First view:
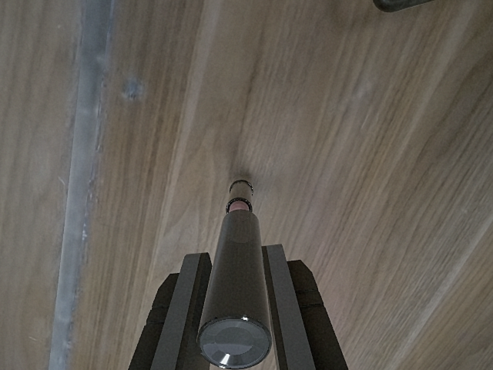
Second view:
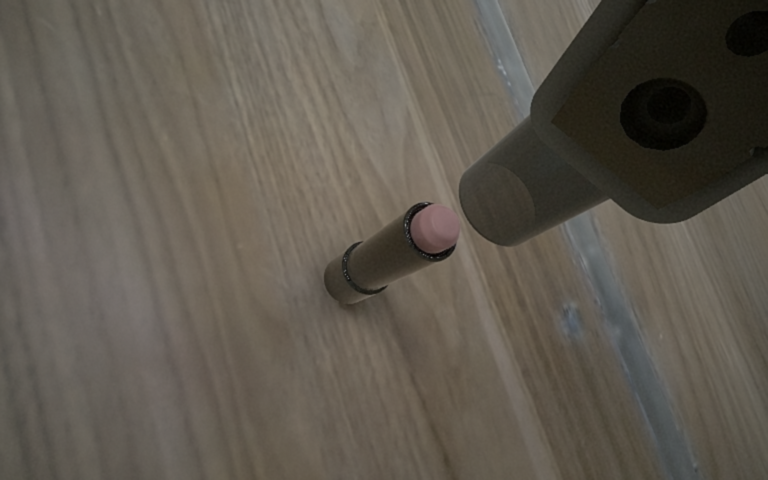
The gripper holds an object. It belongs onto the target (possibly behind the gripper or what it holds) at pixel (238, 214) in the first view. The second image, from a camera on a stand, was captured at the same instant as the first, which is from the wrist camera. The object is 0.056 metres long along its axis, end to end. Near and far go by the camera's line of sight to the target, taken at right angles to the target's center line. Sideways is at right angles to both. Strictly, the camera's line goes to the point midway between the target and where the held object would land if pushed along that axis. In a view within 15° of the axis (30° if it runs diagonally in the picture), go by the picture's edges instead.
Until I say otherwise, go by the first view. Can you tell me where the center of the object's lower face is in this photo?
[240, 226]
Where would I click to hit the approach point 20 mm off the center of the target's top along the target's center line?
[236, 230]
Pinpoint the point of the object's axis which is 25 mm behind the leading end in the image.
[239, 260]
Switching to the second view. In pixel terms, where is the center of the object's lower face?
[498, 202]
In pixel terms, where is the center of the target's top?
[446, 222]
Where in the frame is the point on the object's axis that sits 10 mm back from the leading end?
[532, 179]
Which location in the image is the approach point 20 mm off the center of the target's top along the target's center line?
[501, 190]
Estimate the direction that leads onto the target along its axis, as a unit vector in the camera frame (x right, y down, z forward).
[-0.42, 0.28, 0.86]
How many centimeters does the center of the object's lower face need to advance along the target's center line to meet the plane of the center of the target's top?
1.94 cm
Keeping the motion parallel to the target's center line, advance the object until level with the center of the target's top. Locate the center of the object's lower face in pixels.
[445, 231]
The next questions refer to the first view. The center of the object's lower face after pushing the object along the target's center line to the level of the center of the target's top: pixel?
[241, 211]
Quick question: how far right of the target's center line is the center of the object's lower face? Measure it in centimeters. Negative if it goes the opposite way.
0.17
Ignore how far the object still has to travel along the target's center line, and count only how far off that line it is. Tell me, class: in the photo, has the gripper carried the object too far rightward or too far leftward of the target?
It has carried it too far rightward.
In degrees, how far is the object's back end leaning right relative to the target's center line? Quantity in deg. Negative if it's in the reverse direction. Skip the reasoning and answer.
1
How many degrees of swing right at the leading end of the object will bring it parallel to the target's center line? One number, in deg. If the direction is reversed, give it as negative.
1
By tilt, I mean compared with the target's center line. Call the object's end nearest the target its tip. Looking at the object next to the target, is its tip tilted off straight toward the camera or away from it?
Its tip is tilted off toward the camera.
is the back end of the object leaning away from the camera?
yes
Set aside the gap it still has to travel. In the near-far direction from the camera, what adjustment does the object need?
Move it farther from the camera.
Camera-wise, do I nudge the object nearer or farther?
farther
